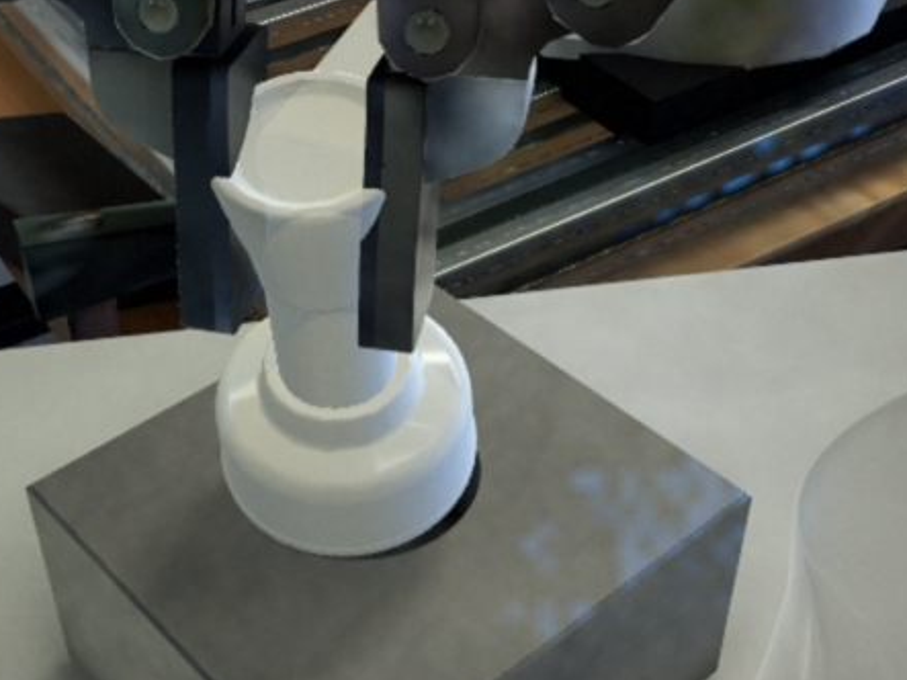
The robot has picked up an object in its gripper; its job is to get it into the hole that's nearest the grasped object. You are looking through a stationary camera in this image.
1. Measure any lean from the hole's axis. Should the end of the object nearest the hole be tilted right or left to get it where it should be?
left

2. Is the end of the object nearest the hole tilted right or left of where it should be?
right

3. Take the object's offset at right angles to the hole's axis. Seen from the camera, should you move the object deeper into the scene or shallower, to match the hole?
Deeper

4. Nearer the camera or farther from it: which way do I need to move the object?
Farther from it.

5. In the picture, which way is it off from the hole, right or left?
left

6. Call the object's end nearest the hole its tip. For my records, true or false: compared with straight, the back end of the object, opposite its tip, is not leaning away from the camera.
True
